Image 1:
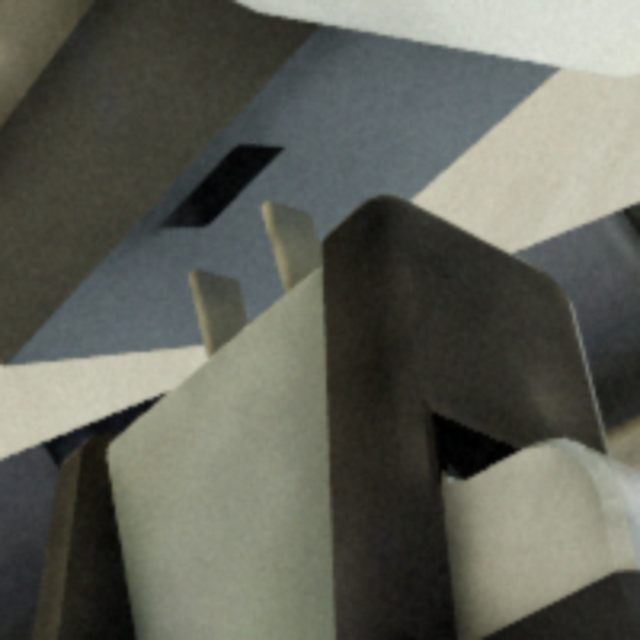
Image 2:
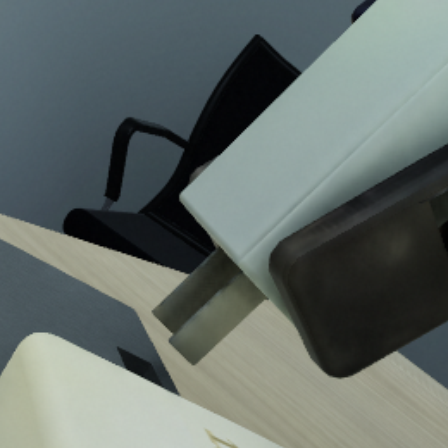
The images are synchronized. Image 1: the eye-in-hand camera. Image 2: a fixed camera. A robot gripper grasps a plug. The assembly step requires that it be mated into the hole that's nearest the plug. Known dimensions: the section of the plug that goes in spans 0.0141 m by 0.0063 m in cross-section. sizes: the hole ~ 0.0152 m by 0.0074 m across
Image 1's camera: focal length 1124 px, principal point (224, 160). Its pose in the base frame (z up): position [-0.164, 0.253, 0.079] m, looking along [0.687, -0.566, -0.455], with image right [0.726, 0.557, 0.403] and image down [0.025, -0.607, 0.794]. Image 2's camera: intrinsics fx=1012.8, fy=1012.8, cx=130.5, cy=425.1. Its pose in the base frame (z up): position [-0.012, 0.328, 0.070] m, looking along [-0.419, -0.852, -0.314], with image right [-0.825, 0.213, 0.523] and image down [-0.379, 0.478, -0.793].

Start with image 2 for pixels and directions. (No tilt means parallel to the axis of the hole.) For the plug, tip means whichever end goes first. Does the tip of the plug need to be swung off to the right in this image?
Yes.
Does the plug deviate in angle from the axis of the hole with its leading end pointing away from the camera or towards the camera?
towards
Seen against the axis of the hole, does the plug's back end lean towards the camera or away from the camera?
away
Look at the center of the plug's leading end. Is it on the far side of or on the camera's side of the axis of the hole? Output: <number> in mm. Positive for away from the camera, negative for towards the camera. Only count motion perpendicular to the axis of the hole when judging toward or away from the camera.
-0.3
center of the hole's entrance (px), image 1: (220, 188)
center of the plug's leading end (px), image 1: (248, 243)
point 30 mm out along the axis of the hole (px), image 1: (346, 439)
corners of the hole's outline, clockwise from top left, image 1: (237, 143), (285, 147), (205, 228), (157, 228)
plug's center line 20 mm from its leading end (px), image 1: (293, 415)
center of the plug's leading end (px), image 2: (171, 338)
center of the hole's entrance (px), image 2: (142, 373)
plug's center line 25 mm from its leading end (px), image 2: (287, 229)
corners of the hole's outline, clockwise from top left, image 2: (115, 345), (151, 363), (171, 402), (132, 384)
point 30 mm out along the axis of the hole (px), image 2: (244, 216)
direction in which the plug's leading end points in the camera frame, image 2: [-0.72, 0.67, 0.19]
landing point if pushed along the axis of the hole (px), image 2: (146, 376)
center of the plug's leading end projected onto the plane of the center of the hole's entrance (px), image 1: (219, 184)
